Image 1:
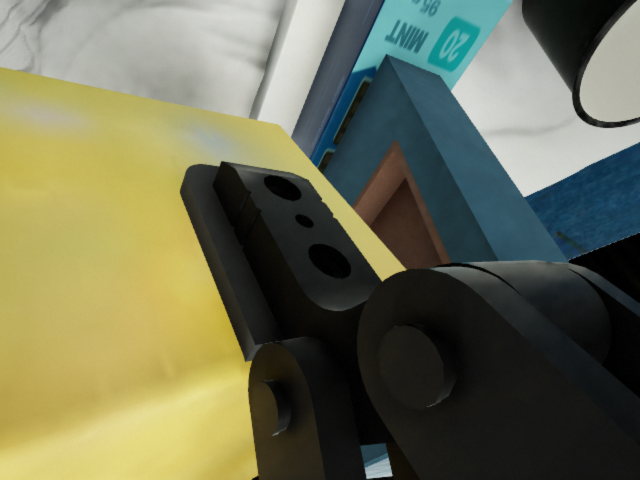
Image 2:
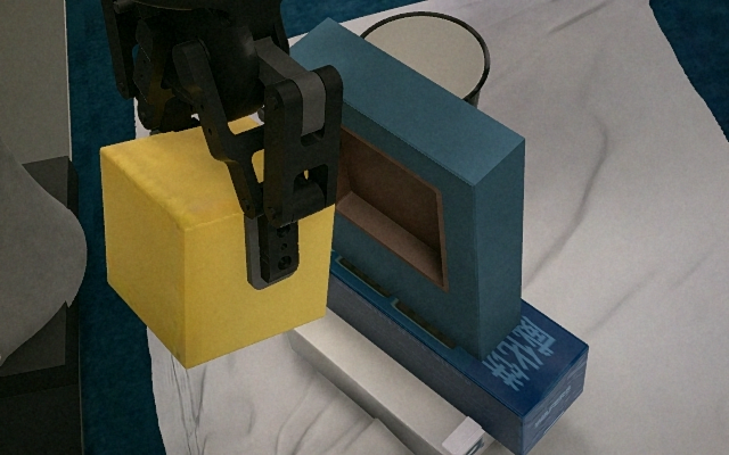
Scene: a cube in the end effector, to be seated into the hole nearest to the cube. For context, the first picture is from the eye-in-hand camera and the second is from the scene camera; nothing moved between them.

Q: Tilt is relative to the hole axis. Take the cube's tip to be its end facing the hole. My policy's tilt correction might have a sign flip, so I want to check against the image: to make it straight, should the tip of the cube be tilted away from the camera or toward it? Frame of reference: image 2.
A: The tip should be tilted toward the camera.
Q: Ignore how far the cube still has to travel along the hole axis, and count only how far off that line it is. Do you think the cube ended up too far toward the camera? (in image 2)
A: Yes
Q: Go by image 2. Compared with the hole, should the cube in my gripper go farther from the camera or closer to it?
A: It should go farther from the camera.
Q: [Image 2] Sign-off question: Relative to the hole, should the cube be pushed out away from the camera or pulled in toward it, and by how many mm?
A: Out away from the camera, 8 mm
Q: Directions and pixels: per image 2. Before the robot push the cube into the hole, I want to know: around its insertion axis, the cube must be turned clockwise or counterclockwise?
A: Clockwise
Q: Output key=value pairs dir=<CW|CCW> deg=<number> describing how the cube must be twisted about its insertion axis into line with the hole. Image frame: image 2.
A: dir=CW deg=9
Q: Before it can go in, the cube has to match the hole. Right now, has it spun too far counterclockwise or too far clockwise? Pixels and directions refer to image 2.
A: counterclockwise
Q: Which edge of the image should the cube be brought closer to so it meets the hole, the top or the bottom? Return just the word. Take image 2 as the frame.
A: bottom
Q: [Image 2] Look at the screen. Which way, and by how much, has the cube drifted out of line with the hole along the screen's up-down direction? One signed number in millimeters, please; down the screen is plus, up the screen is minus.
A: -24 mm
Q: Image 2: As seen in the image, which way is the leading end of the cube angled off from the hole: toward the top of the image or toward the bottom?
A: bottom
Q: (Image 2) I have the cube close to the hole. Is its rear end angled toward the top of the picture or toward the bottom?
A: Top
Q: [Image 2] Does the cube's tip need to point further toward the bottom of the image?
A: No
